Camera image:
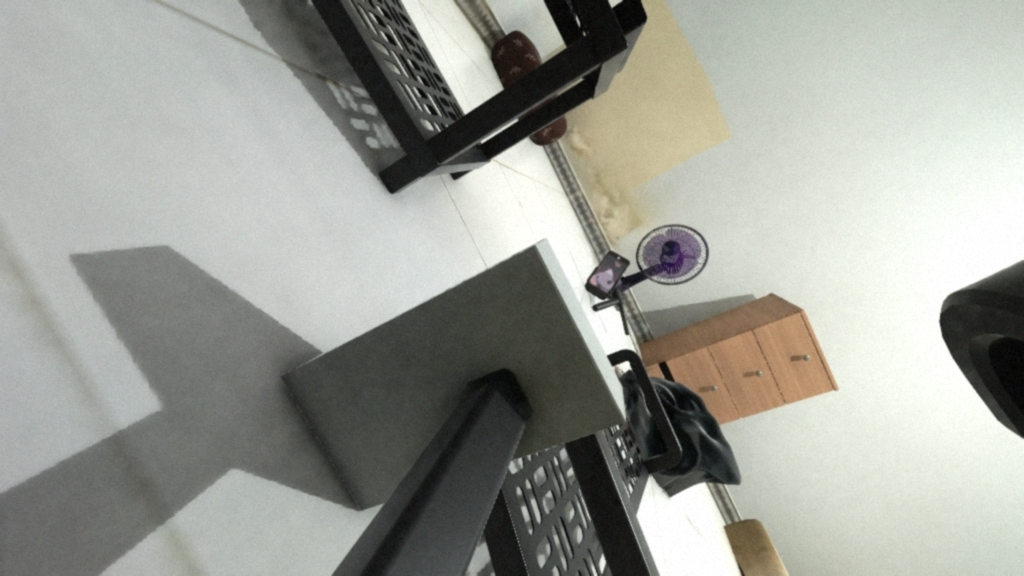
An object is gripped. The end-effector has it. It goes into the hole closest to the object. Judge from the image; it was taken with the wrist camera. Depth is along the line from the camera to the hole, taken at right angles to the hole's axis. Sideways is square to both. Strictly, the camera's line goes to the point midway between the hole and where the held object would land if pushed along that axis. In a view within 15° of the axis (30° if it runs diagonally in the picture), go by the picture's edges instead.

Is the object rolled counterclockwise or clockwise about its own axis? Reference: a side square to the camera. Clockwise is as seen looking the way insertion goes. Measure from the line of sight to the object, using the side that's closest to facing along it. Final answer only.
clockwise
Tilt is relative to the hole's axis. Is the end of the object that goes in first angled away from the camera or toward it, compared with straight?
toward
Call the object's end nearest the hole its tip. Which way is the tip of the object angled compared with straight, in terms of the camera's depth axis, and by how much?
Toward the camera, 3.7°
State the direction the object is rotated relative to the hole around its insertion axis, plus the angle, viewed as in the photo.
counterclockwise, 10.7°
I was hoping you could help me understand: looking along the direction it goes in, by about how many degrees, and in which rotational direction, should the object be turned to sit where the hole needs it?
10.7° clockwise
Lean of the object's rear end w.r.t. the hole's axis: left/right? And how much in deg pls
left, 1.5°
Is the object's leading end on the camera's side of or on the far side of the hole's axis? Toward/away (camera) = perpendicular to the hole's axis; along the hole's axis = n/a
far side
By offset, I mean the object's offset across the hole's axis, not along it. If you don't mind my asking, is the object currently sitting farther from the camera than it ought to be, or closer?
farther
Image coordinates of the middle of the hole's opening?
[497, 401]
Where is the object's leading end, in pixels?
[491, 414]
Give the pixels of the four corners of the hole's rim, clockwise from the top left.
[459, 386], [509, 365], [536, 416], [486, 435]
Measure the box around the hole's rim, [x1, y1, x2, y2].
[459, 365, 536, 435]
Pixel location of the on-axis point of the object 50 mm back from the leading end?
[433, 517]
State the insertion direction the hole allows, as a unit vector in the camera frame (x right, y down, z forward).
[0.22, -0.22, 0.95]
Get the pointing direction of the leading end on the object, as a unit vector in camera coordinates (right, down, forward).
[0.27, -0.26, 0.93]
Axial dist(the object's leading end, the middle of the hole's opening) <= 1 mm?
no
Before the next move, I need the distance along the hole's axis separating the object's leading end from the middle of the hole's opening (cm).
0.70 cm
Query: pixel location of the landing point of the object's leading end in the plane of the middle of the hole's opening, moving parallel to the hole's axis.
[496, 405]
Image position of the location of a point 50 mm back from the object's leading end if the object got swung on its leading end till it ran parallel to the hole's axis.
[441, 511]
